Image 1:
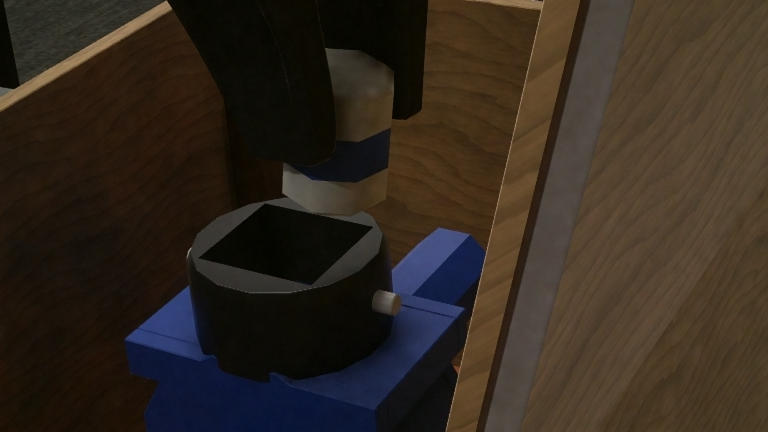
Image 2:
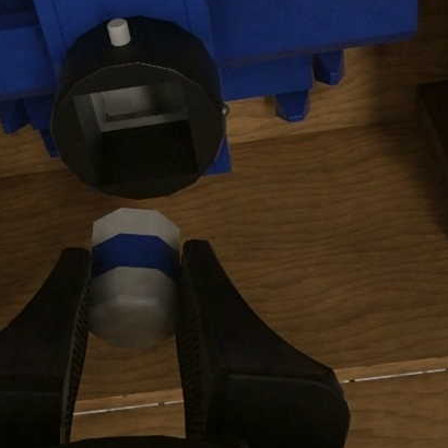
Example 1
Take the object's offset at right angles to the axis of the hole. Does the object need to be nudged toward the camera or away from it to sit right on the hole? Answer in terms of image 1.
Away from it
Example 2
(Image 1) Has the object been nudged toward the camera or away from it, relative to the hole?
Toward it
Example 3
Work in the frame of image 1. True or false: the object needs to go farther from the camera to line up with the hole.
True
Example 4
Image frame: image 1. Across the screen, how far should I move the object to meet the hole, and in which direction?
11.6 mm to the left
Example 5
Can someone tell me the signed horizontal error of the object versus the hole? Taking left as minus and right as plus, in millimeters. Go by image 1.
+11.6 mm
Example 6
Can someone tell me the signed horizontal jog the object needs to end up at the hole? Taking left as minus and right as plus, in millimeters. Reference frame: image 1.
-11.6 mm
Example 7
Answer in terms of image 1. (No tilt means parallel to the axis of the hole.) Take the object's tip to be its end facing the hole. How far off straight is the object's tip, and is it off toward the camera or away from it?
7°, away from the camera
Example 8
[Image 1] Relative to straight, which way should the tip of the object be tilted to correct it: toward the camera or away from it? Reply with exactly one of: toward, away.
toward
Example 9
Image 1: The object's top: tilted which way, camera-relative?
Toward the camera.
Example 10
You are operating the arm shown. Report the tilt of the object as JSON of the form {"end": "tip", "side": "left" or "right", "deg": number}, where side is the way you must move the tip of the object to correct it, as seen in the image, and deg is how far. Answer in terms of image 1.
{"end": "tip", "side": "right", "deg": 7}
